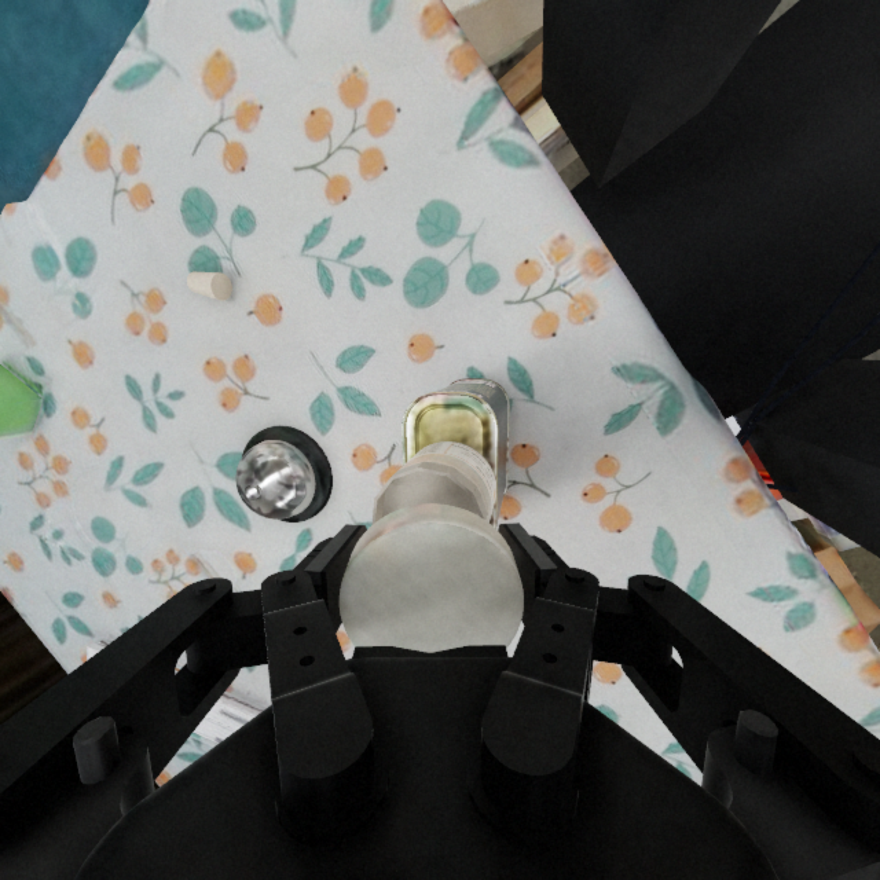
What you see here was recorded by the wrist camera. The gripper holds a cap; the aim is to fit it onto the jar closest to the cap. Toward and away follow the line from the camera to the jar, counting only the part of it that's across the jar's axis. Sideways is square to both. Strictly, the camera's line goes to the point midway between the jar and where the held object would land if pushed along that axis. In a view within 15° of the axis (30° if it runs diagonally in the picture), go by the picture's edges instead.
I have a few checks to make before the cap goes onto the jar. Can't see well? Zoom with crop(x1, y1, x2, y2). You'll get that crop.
crop(280, 420, 580, 720)
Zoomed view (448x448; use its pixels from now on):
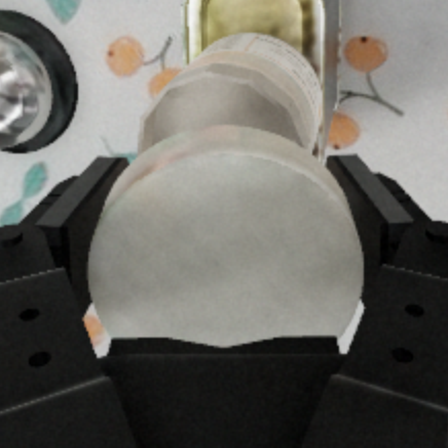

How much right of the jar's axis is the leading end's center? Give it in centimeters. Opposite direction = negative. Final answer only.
1.16

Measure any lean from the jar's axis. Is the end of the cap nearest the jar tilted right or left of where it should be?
left

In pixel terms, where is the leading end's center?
x=226, y=242

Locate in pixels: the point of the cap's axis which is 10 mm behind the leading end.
x=226, y=271

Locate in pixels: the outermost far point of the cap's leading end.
x=176, y=339

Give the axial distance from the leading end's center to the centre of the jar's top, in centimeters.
3.68

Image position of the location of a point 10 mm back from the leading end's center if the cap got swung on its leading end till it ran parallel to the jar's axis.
x=214, y=270

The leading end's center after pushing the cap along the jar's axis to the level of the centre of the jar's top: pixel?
x=259, y=168
